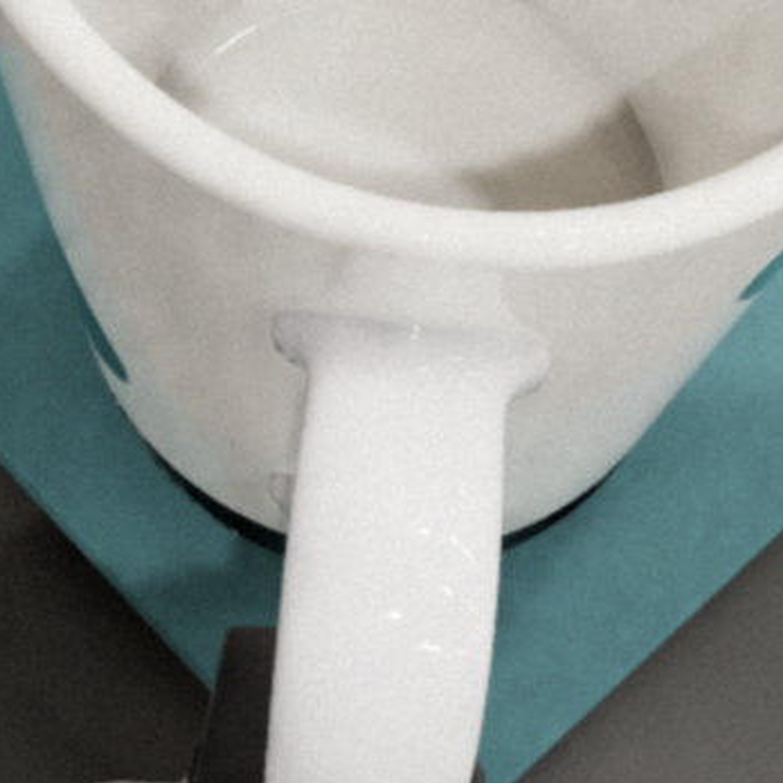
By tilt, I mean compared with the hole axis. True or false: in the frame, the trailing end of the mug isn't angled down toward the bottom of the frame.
True
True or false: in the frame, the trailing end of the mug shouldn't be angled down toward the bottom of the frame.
False
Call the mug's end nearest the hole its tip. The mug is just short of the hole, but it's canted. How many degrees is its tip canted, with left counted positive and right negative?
+6°
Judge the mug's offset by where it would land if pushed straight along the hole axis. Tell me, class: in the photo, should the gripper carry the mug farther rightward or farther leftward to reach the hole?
It should carry it farther leftward.
